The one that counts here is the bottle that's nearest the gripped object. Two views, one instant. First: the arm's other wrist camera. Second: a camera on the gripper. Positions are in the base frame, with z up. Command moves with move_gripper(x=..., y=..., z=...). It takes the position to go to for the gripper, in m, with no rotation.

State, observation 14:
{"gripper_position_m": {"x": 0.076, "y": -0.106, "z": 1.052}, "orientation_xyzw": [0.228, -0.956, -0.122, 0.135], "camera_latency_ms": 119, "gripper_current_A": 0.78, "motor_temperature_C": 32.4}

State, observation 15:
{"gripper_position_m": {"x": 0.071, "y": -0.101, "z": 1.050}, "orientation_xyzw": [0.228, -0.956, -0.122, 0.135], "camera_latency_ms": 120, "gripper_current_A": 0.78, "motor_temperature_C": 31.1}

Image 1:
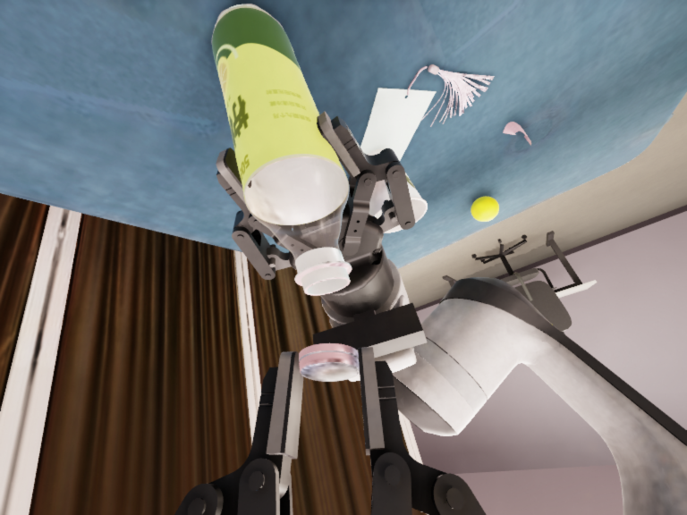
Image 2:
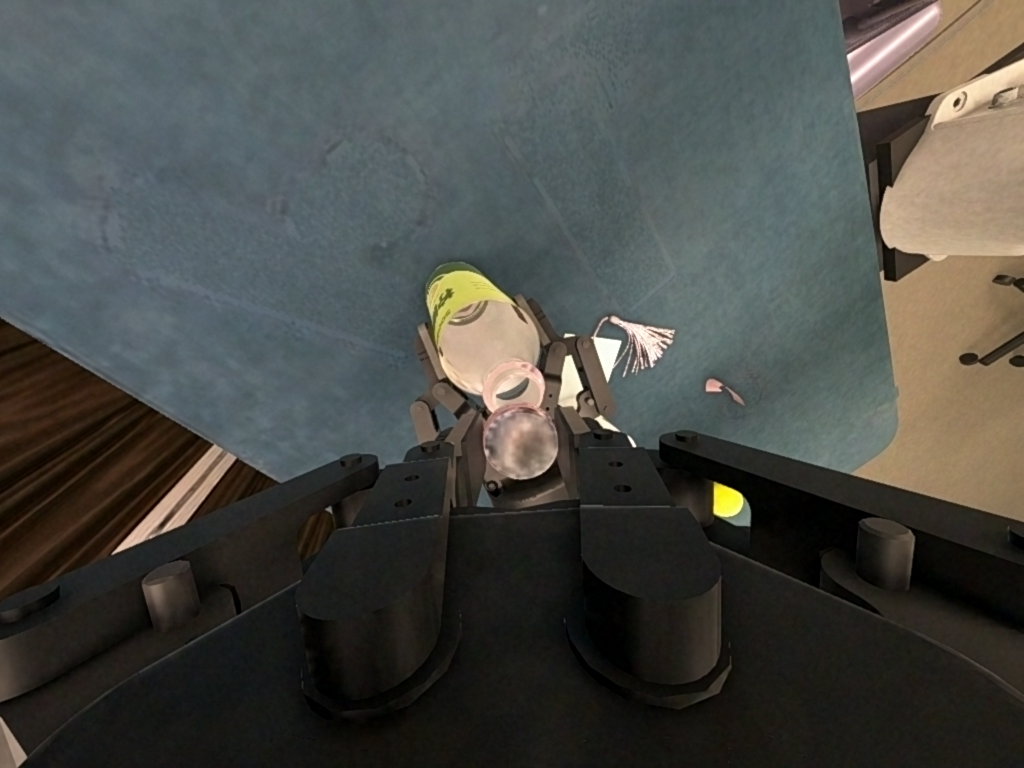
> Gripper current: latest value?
0.78 A

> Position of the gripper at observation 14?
{"x": 0.076, "y": -0.106, "z": 1.052}
